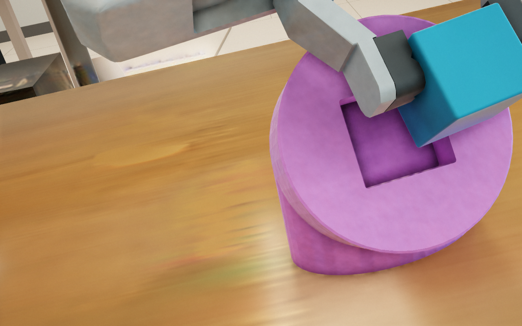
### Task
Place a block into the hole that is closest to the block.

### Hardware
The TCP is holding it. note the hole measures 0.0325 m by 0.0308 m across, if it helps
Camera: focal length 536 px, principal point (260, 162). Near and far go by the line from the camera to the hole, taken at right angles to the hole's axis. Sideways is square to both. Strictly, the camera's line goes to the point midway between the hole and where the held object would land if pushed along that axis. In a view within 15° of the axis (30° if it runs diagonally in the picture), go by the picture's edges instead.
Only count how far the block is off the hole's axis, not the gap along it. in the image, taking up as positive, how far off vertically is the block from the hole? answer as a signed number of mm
+4.5 mm
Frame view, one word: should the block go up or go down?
down
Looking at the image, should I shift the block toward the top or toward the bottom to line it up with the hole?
Shift it toward the bottom of the image.
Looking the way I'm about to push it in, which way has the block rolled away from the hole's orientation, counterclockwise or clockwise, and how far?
Counterclockwise, 5.9°.
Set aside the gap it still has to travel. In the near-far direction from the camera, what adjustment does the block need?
Move it nearer the camera.
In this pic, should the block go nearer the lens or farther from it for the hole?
Nearer
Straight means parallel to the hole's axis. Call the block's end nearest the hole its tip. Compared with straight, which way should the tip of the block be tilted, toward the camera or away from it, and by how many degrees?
Away from the camera, 4.5°
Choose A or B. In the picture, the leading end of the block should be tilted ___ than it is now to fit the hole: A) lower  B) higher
B
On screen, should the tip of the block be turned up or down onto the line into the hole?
up
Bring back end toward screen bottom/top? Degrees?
Toward screen bottom, 7.7°
